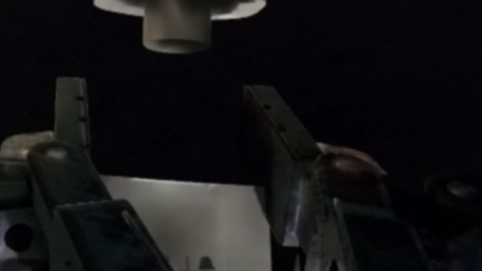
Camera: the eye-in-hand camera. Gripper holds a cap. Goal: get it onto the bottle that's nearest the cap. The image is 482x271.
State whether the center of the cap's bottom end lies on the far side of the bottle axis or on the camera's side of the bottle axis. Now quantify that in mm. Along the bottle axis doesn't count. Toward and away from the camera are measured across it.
9.4 mm to the camera's side
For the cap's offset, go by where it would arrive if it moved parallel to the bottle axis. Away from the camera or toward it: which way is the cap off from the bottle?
toward
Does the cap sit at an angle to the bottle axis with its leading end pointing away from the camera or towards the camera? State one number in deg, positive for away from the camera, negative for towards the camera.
-0.4
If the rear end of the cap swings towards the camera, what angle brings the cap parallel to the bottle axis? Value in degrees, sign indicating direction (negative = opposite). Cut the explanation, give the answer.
0.4
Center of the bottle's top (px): (176, 46)
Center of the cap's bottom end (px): (167, 179)
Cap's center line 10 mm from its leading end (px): (166, 223)
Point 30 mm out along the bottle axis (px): (175, 161)
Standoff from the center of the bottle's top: 34.9 mm
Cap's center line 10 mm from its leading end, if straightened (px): (166, 223)
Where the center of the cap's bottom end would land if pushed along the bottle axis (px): (168, 38)
